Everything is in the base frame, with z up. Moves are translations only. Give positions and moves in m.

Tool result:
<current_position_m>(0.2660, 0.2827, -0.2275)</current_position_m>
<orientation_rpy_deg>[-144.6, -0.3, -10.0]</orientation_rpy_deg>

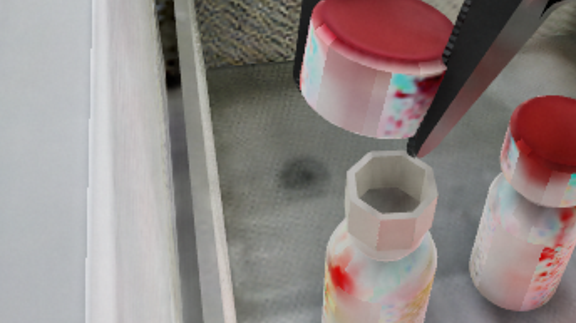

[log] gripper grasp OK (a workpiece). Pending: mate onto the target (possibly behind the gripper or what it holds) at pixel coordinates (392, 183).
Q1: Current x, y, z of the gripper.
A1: (0.2660, 0.2827, -0.2275)

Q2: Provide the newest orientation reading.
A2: [-144.6, -0.3, -10.0]
